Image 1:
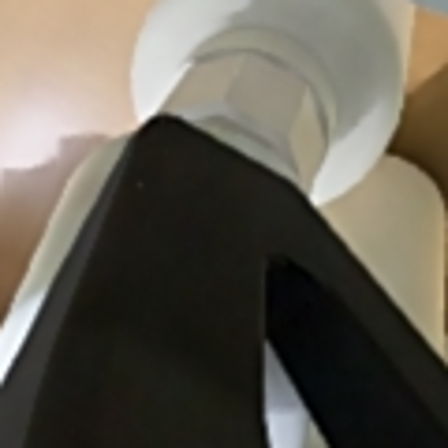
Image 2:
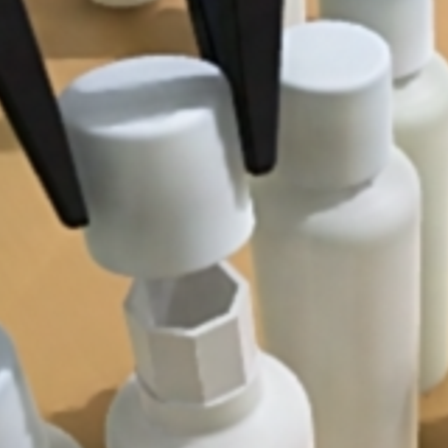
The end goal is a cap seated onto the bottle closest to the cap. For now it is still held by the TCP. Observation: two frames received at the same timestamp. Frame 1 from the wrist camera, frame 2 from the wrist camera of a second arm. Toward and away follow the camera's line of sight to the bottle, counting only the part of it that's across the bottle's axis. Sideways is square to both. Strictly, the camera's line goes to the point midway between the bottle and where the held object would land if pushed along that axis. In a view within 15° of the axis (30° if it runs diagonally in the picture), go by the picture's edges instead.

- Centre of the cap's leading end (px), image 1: (188, 241)
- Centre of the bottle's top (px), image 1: (214, 188)
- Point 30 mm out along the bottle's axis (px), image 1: (131, 355)
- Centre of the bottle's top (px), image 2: (185, 294)
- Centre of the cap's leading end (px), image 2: (170, 233)
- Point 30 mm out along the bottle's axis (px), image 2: (157, 131)
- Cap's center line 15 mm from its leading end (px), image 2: (151, 142)
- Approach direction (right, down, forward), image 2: [0.02, 0.69, 0.73]
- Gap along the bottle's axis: 12 mm
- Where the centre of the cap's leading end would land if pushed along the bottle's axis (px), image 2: (182, 295)
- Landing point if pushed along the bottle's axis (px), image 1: (216, 183)
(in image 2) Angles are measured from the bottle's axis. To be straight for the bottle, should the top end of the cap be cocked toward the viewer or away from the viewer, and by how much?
Toward the viewer, 7°
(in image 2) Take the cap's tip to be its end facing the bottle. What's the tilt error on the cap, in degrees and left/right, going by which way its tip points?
2° right
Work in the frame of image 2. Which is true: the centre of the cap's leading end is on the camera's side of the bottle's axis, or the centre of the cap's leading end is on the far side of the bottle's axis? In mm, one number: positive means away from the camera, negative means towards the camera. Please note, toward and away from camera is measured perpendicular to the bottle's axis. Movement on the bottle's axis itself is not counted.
0
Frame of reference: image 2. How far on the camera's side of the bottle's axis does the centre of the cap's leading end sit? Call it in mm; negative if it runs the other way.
0
